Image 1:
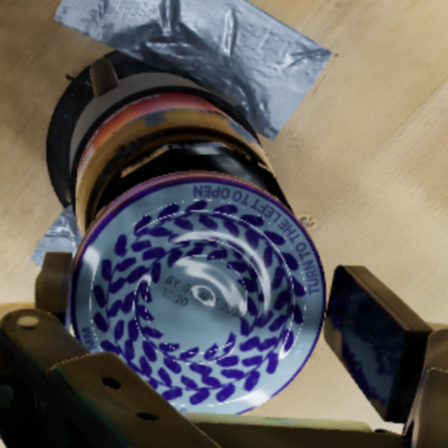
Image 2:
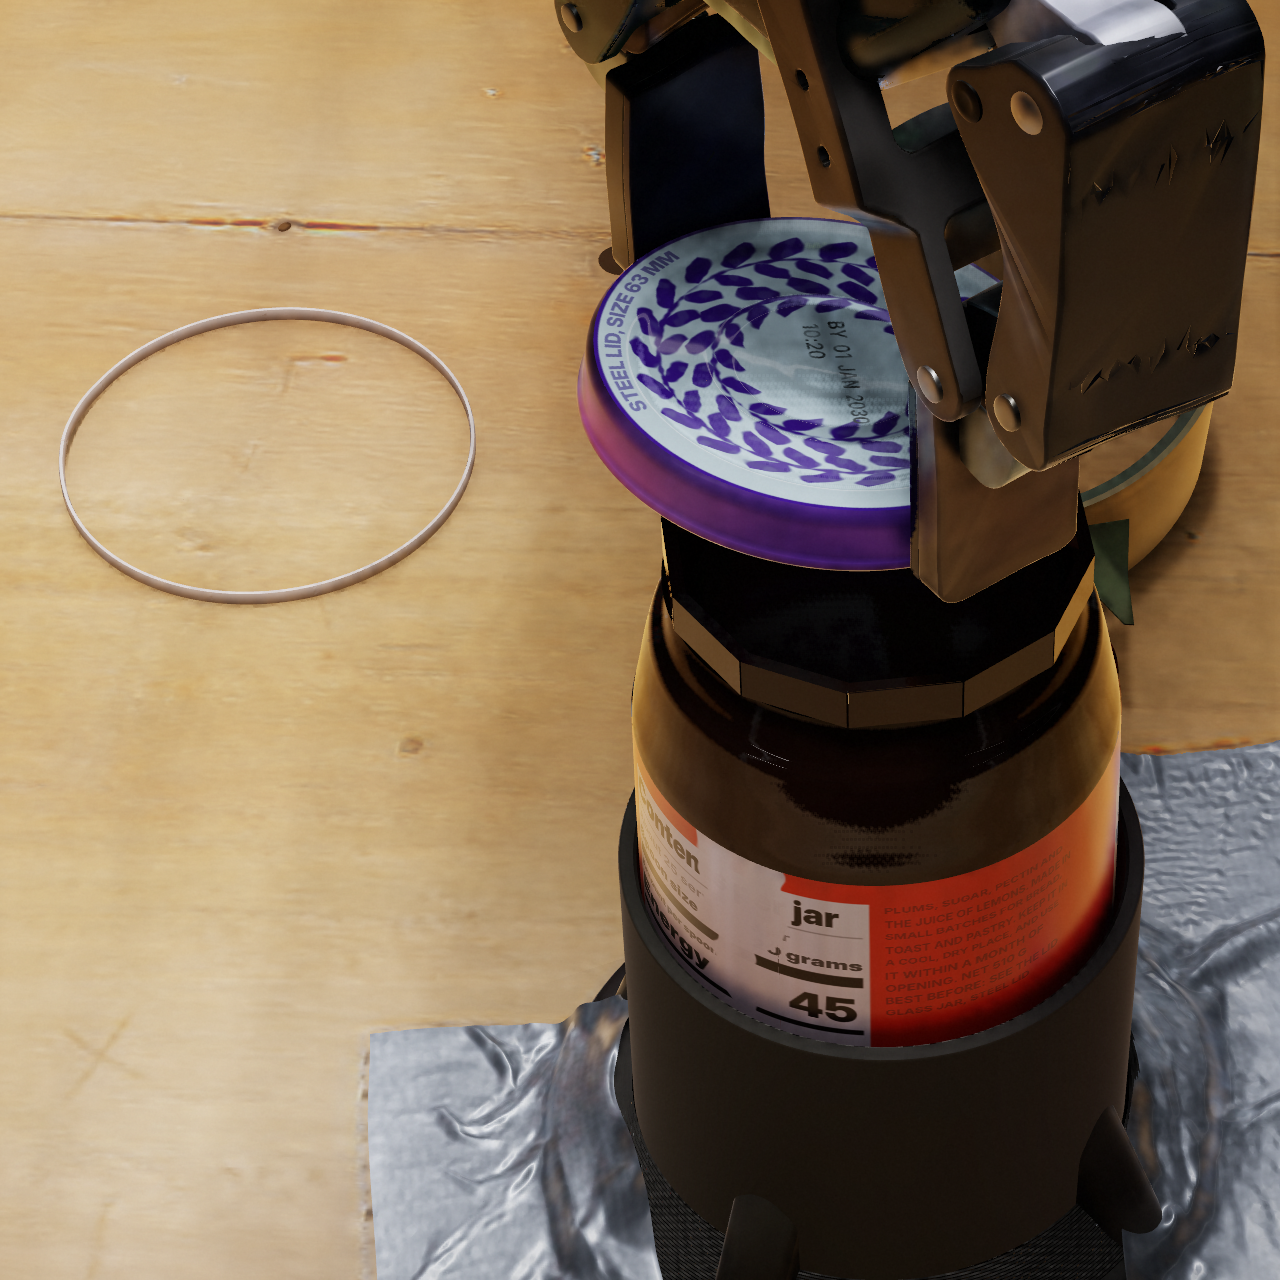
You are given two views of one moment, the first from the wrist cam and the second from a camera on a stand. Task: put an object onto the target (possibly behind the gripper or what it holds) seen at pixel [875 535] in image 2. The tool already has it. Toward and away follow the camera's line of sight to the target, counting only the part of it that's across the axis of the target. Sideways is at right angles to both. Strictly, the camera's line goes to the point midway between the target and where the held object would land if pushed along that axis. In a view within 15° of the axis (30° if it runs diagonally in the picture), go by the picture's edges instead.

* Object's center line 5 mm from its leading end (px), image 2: (826, 382)
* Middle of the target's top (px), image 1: (194, 244)
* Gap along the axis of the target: 23.6 mm
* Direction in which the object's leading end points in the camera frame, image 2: [-0.10, 0.75, 0.66]
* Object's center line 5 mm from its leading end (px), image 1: (195, 300)
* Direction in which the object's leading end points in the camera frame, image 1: [0.02, -0.18, 0.98]
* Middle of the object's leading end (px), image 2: (821, 412)
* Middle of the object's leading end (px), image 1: (192, 295)
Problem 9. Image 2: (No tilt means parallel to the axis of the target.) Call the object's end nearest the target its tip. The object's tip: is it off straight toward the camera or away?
Toward, by 5°.
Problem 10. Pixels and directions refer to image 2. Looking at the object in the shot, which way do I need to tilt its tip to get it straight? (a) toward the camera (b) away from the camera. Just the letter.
b
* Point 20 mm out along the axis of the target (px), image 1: (206, 270)
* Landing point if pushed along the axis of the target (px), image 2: (824, 536)
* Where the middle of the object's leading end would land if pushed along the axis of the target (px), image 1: (179, 262)
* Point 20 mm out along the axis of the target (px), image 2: (875, 430)
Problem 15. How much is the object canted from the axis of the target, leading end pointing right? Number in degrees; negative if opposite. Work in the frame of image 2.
-8
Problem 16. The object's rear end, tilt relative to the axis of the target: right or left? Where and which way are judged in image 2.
Right
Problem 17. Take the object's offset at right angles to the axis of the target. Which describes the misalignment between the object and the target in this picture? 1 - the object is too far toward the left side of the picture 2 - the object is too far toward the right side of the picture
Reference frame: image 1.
1
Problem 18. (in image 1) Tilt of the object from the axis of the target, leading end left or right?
Left
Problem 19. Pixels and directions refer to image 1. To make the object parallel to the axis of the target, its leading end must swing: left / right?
Right
